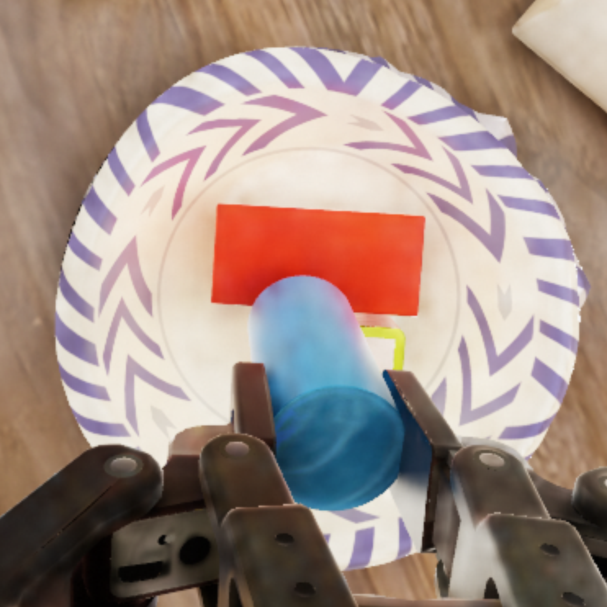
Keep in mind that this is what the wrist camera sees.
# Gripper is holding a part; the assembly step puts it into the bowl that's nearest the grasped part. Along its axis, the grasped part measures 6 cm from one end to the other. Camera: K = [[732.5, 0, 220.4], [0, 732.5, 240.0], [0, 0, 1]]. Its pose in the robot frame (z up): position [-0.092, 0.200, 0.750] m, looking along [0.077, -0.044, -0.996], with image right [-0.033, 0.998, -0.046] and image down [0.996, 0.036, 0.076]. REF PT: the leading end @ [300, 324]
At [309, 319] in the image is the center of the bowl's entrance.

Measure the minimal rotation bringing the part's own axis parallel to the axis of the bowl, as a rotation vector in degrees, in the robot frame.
[4, -14, 0]
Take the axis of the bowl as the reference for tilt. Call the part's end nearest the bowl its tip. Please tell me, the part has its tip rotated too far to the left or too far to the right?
Too far to the left.
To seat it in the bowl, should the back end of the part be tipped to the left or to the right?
left
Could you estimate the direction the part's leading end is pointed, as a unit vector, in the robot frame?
[-0.24, -0.07, -0.97]
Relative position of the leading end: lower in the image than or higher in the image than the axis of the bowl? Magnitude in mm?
lower, 0.4 mm
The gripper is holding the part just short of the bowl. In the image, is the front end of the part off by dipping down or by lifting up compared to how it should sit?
up
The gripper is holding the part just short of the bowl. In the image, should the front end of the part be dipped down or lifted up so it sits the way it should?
down
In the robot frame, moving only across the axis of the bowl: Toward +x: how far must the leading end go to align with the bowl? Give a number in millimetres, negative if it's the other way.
-0.5
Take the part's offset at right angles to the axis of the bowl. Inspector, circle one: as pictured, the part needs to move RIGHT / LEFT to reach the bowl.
Right
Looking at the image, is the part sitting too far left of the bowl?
Yes
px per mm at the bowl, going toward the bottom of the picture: 3.5
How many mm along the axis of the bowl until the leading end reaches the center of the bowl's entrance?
Unclear from nearly end-on: probably 0 to 10 mm. A look from the side would settle it.
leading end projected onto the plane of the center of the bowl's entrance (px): [299, 321]
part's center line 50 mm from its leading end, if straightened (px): [315, 369]
